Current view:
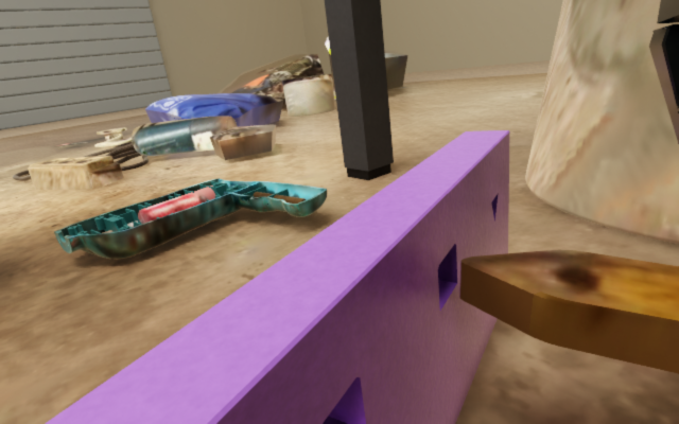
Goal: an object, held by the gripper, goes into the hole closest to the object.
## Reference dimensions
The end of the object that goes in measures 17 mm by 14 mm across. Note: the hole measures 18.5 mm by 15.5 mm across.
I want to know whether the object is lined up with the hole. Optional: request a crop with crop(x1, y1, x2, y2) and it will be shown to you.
crop(299, 0, 679, 380)
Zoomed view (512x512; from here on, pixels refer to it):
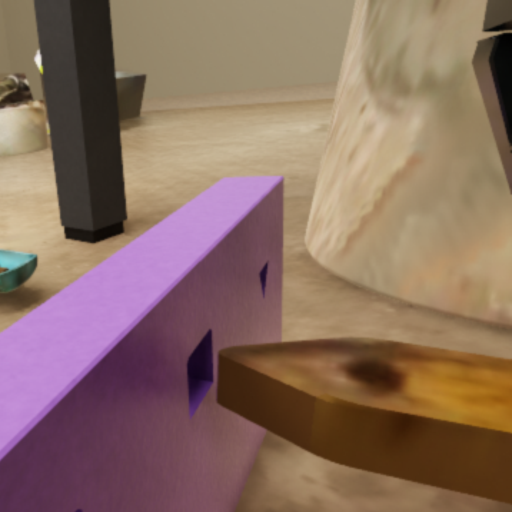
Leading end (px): (217, 374)
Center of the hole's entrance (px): (201, 371)
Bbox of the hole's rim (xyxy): [186, 326, 213, 420]
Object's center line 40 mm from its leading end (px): (424, 411)
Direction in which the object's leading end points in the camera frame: [-0.89, -0.11, 0.45]
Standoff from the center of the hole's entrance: 4.5 mm
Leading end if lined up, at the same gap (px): (220, 374)
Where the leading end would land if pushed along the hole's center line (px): (197, 371)
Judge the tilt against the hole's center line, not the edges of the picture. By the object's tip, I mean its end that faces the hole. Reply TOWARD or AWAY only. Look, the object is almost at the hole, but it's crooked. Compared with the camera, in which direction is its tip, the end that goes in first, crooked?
TOWARD
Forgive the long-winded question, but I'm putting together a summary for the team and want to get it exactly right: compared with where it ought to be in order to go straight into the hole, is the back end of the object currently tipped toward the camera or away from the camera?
Away
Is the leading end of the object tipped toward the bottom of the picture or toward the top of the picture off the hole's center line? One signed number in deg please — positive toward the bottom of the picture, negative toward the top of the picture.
-1
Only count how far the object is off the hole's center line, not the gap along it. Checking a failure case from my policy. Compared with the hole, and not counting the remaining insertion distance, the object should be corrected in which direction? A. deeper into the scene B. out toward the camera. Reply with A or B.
A
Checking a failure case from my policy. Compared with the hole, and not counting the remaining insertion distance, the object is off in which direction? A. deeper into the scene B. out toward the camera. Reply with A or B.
B
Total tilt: 5°
